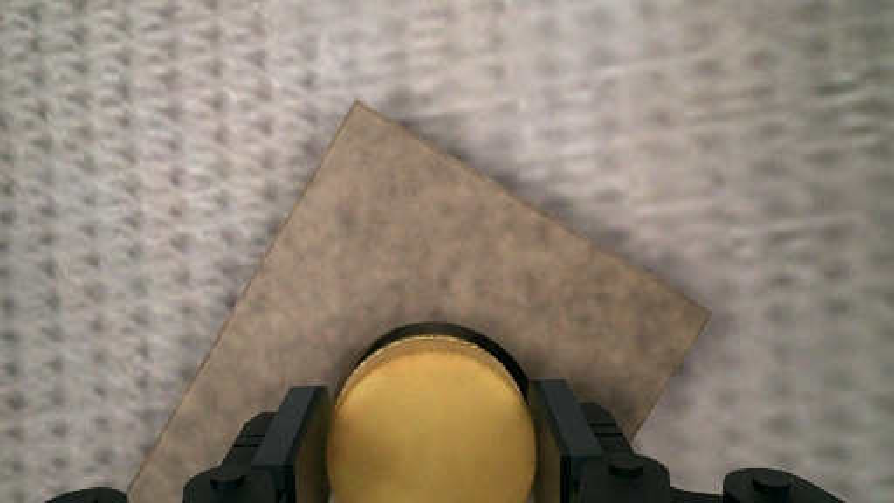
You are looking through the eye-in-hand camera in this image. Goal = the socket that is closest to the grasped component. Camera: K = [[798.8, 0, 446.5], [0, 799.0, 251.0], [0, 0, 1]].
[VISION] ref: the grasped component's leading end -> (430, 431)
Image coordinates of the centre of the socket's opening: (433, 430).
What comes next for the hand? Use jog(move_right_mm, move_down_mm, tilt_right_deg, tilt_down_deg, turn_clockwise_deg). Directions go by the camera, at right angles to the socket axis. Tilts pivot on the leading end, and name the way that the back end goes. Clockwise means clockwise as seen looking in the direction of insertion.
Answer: jog(-0.1, 0.8, -10, -2, 0)
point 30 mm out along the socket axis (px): (406, 468)
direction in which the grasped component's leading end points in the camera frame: [-0.04, -0.03, 1.00]
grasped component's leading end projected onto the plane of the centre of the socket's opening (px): (433, 426)
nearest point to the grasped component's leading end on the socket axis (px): (430, 435)
